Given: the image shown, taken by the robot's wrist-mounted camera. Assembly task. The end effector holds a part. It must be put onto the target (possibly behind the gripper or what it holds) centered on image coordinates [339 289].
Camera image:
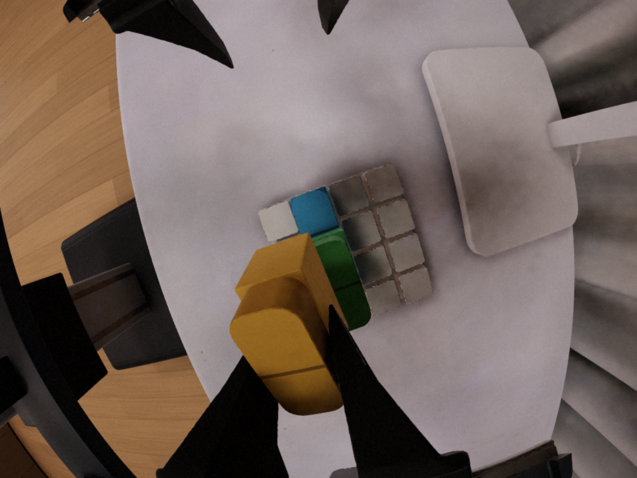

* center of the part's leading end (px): (304, 291)
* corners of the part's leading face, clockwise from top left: (255, 250), (309, 231), (348, 326), (301, 338)
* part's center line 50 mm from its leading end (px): (292, 359)
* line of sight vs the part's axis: 33°
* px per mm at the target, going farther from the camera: 1.6
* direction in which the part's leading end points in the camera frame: [0.05, -0.38, 0.92]
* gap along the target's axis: 23 mm
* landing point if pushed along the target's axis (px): (306, 279)

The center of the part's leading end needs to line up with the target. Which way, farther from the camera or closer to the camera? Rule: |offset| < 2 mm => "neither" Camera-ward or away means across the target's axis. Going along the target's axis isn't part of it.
farther

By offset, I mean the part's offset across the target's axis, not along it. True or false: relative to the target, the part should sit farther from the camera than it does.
True

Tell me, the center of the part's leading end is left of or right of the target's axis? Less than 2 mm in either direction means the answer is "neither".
left

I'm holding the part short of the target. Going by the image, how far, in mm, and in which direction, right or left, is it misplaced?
20 mm, left

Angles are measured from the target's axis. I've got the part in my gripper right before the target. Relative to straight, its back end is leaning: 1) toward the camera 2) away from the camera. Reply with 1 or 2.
2

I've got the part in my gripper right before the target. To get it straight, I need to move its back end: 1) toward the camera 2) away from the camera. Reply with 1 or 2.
1

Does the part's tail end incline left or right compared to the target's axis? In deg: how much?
left, 3°

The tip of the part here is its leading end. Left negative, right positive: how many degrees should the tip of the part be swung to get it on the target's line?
-3°

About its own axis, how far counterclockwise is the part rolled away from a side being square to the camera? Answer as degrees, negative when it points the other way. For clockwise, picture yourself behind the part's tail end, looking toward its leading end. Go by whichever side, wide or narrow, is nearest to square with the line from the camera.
+30

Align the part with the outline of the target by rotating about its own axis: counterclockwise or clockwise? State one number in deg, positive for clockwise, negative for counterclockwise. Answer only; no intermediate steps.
0
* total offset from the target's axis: 21 mm
